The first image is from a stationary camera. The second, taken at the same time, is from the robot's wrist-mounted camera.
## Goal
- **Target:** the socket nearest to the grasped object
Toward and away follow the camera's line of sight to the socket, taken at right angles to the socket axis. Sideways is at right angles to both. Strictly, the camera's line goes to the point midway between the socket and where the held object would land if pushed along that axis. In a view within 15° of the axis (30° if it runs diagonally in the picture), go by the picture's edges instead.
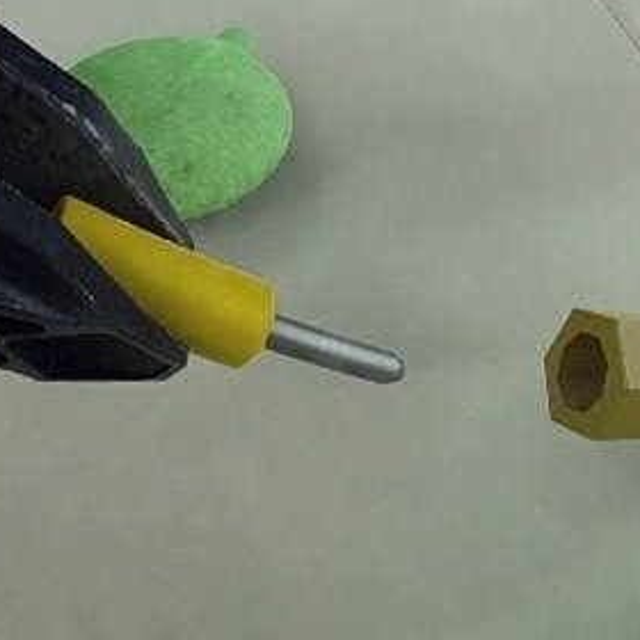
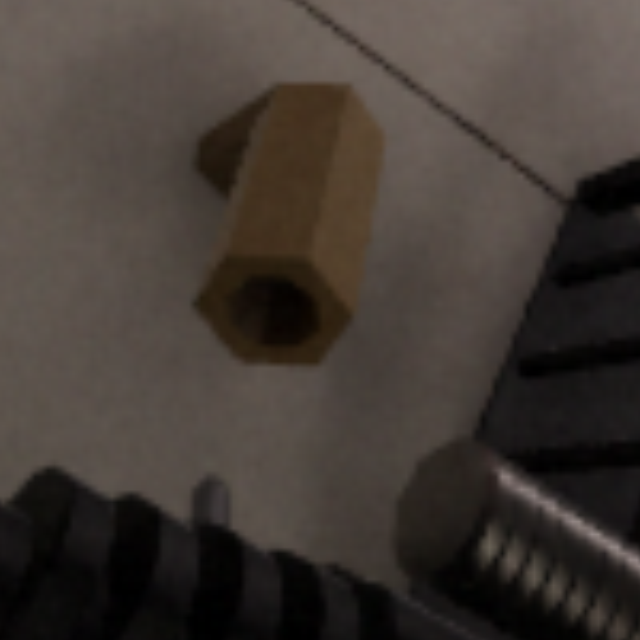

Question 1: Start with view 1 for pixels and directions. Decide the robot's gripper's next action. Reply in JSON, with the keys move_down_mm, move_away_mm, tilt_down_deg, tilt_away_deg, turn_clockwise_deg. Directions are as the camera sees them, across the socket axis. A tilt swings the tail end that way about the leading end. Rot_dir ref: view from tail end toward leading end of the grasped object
{"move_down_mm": -2.6, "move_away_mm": -3.7, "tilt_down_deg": 8, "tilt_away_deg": 11, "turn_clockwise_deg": 0}
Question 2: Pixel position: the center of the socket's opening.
(581, 372)
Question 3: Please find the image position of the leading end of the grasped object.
(399, 372)
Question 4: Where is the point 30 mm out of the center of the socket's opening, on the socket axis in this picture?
(436, 361)
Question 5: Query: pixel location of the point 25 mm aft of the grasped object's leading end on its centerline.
(270, 331)
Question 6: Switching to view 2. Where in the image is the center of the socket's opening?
(272, 312)
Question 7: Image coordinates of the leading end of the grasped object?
(213, 485)
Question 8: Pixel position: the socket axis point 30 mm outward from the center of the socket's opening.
(238, 446)
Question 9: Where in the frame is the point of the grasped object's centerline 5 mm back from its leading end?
(211, 507)
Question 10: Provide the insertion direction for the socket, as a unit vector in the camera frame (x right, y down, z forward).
[0.22, -0.58, 0.79]
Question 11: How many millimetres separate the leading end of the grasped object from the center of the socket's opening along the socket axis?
34.9 mm
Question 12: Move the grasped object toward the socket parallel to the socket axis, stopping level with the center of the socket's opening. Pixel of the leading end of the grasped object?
(255, 326)
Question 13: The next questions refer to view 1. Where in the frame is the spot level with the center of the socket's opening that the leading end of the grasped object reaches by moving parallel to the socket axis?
(568, 385)
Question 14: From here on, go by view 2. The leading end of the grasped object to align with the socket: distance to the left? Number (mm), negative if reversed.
-2.1
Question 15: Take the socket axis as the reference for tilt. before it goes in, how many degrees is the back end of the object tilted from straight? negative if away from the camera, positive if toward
+13°
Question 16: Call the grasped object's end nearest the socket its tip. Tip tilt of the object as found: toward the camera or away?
As found, the tip is tilted 13° away from the camera.
